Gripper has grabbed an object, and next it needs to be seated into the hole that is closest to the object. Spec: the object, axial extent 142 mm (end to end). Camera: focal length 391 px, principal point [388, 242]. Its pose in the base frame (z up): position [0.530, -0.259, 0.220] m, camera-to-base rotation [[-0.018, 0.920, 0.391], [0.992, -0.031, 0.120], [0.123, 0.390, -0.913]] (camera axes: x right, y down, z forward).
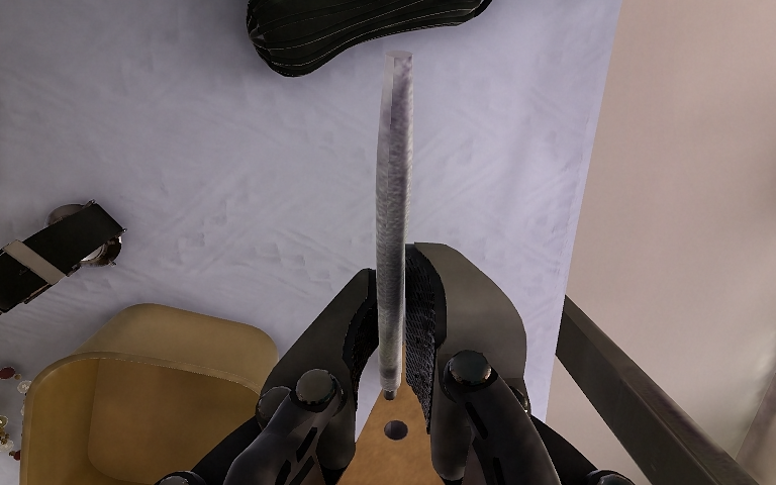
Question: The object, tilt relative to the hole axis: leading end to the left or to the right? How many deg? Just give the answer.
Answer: 1 deg left

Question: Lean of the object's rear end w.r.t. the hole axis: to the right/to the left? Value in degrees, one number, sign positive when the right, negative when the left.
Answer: 1

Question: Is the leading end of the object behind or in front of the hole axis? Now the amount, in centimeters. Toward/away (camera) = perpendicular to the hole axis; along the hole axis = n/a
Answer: 0.64 cm behind

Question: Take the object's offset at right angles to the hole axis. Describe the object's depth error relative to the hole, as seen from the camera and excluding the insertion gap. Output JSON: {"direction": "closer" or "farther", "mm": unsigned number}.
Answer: {"direction": "farther", "mm": 6.4}

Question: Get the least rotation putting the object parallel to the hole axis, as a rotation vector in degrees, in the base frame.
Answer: [0, -17, -2]

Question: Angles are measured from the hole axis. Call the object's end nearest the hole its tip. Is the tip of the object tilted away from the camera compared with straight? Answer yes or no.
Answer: yes

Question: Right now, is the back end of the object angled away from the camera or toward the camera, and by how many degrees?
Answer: Toward the camera, 17 degrees

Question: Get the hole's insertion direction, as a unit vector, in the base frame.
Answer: [1.00, 0.01, 0.00]

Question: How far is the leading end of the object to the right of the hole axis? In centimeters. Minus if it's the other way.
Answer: -0.31

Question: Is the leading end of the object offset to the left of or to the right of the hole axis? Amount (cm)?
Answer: 0.31 cm left

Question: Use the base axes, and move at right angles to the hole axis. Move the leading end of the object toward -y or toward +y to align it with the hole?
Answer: +y
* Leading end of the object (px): [389, 394]
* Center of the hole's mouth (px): [396, 430]
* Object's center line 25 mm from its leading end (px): [390, 362]
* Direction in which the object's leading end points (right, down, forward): [-0.01, 0.77, 0.64]
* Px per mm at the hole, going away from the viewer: 1.9

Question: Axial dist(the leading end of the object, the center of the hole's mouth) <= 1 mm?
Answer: No
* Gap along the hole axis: 1.47 cm
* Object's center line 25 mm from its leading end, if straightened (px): [390, 349]
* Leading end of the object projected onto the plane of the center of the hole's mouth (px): [389, 418]
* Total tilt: 17 deg
